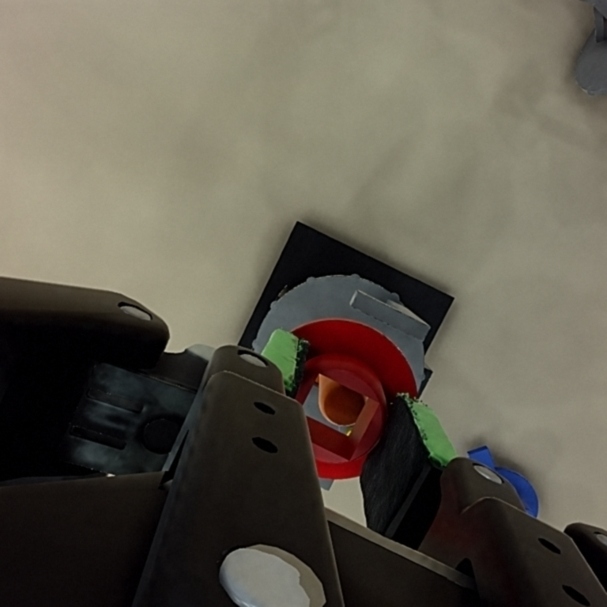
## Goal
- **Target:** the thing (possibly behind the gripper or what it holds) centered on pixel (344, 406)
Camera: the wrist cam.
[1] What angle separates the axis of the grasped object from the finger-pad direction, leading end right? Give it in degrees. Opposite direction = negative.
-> 0
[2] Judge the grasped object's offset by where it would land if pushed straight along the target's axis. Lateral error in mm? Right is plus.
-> -2.1 mm
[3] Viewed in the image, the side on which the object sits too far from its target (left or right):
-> Left
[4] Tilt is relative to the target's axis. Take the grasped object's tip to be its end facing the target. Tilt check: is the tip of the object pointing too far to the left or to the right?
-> right
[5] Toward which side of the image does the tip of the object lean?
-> Right
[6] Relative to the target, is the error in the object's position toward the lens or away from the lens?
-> Toward the lens
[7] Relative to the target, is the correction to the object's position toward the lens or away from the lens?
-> Away from the lens
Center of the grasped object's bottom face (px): [334, 396]
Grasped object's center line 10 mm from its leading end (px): [334, 409]
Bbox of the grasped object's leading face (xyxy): [256, 318, 415, 472]
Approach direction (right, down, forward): [0.03, -0.11, 0.99]
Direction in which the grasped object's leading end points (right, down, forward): [0.06, -0.12, 0.99]
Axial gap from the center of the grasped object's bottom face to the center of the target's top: 11.5 mm
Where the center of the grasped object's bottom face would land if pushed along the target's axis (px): [333, 385]
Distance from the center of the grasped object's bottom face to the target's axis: 6.5 mm
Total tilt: 2°
